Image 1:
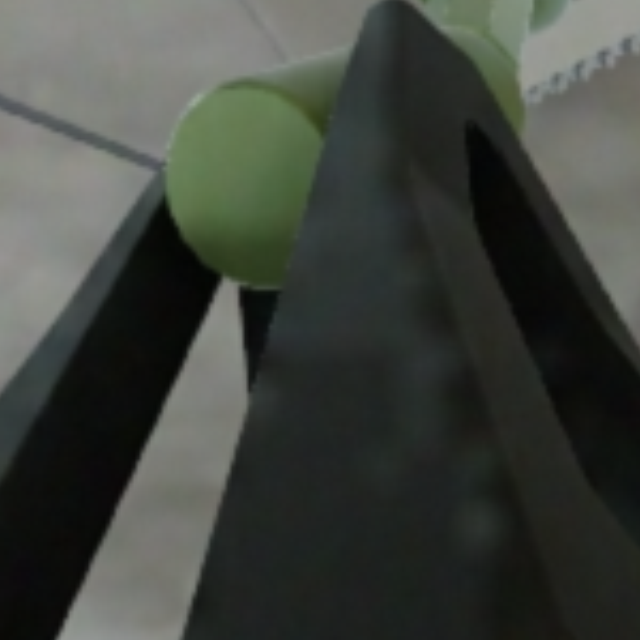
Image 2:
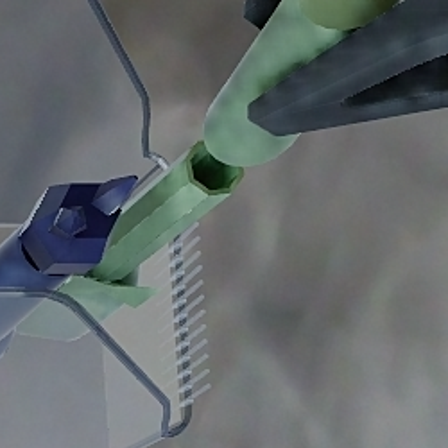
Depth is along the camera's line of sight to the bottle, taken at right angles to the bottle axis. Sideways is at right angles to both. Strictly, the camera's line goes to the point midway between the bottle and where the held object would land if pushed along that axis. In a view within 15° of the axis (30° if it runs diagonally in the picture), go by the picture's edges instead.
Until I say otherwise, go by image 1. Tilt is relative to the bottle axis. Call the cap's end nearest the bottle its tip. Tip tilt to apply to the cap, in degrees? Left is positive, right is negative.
+17.1°

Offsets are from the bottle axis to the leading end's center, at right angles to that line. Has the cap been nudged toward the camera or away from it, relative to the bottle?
Toward it

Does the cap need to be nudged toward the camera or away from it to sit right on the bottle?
Away from it

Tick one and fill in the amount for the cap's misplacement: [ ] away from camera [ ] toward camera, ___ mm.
Toward camera, 2 mm

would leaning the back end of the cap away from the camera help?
yes

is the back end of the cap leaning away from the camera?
no

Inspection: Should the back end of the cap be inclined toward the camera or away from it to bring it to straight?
The back end should be inclined 11.2° away from the camera.

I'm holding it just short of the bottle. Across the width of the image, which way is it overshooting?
To the left.

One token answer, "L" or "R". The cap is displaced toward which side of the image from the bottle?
L

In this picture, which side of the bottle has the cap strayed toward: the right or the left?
It has strayed toward the left.
